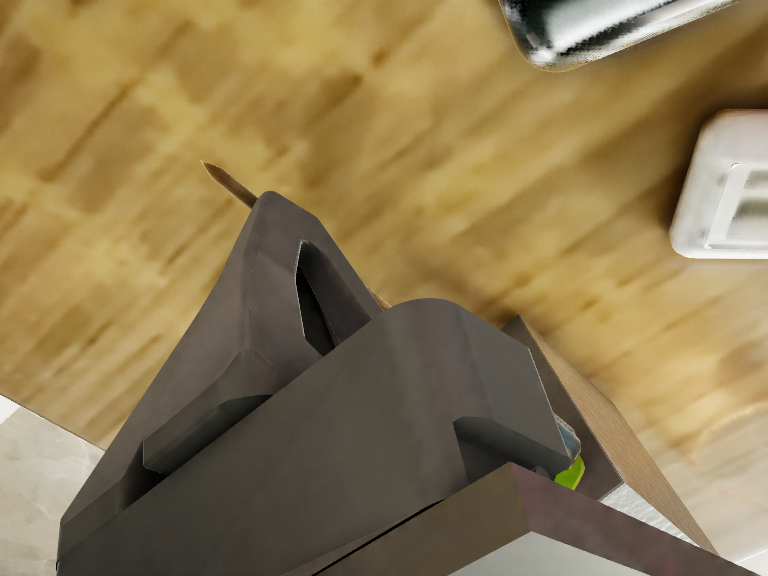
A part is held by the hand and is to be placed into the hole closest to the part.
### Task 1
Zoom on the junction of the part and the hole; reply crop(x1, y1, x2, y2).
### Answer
crop(490, 350, 690, 550)
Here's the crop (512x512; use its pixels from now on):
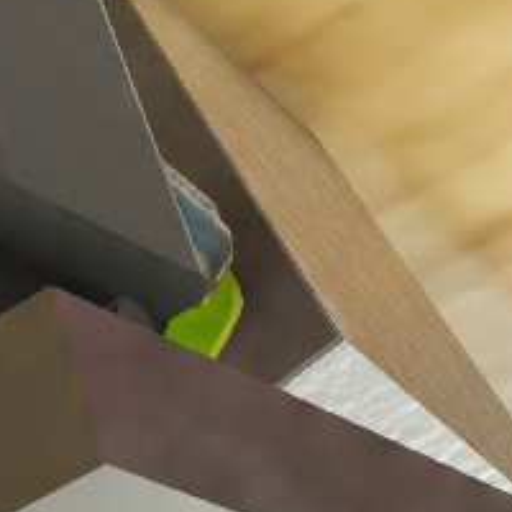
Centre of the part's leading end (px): (193, 272)
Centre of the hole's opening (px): (149, 322)
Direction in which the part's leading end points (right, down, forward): [0.71, 0.58, 0.41]
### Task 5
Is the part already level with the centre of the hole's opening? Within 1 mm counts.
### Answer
Yes
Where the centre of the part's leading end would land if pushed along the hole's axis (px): (197, 275)
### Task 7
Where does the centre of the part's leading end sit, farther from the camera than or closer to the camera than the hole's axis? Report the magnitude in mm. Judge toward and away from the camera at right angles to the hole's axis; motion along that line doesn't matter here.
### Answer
Closer, 1.0 mm
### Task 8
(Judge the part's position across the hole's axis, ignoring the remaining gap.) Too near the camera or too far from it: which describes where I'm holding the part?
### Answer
Too near the camera.
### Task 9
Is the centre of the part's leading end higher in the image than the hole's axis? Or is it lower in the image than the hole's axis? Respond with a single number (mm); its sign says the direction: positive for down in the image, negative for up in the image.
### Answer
-6.7
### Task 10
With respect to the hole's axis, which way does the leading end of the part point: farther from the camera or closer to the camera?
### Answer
Closer
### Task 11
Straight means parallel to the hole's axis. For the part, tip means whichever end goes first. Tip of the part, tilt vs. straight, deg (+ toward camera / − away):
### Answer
4°
